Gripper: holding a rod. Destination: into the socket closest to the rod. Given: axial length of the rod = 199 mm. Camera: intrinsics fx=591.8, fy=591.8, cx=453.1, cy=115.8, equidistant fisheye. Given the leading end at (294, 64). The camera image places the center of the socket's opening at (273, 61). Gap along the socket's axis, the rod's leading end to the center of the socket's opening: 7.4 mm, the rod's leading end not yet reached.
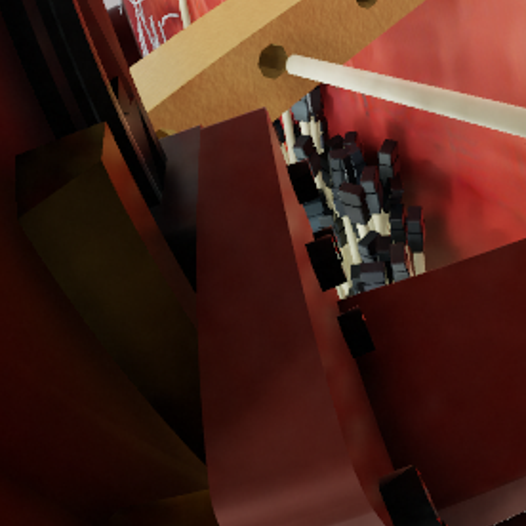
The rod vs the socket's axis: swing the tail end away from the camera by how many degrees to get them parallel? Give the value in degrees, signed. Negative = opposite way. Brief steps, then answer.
If it were straight, the rod would be seen about 35° from end-on
It's seen about 35° from end-on
Its tail end leans 35 - 35 = 0°
Answer: 0
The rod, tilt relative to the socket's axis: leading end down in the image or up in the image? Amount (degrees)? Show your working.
Leading end at (294, 64)
50 mm back along its center line: (445, 102)
If it were straight, that would be at (446, 96)
The difference has a component of 5.7 px down in the image
At about 5.36 px/mm, that's 5.7 / 5.36 = 1.1 mm
Its tail end leans asin(1.1 / 50) = 1° that way, so its leading end points up in the image
Answer: 1 degree up
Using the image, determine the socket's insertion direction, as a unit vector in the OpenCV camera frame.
[-0.76, -0.18, 0.63]
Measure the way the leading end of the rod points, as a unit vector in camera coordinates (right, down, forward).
[-0.75, -0.20, 0.63]
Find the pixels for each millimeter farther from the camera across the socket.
3.2
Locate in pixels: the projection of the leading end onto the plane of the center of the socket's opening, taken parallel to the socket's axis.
(278, 61)
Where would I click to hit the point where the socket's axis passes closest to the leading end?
(289, 64)
